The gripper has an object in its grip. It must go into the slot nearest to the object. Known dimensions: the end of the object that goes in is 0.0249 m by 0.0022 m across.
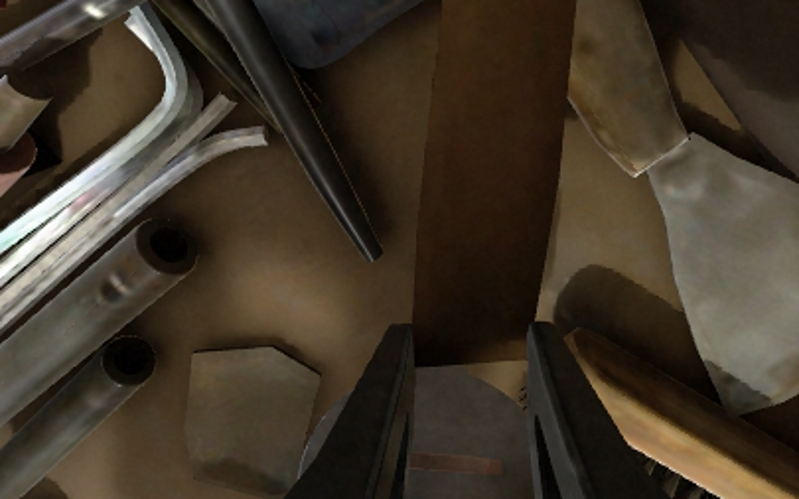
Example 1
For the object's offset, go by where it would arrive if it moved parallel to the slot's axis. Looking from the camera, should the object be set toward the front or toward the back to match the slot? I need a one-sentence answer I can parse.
It should be set toward the front.

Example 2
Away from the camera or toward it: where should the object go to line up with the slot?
Toward it

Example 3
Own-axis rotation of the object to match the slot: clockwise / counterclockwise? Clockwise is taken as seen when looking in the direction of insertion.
clockwise

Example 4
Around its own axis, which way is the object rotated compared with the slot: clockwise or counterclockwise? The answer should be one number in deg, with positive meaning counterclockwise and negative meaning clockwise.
6

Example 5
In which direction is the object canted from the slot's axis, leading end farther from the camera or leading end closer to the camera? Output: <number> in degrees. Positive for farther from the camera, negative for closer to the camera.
15

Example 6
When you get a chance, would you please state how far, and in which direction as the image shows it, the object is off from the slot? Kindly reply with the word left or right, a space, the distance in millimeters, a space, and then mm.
right 6.6 mm

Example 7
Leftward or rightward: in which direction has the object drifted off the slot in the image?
Rightward
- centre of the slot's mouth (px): [429, 462]
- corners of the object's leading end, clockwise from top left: [409, 361], [525, 356], [527, 365], [409, 369]
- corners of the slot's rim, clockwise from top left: [371, 449], [489, 458], [490, 473], [369, 464]
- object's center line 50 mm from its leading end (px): [489, 165]
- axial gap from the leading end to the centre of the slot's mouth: 24.5 mm
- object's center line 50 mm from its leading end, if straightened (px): [488, 133]
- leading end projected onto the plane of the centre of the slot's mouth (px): [460, 457]
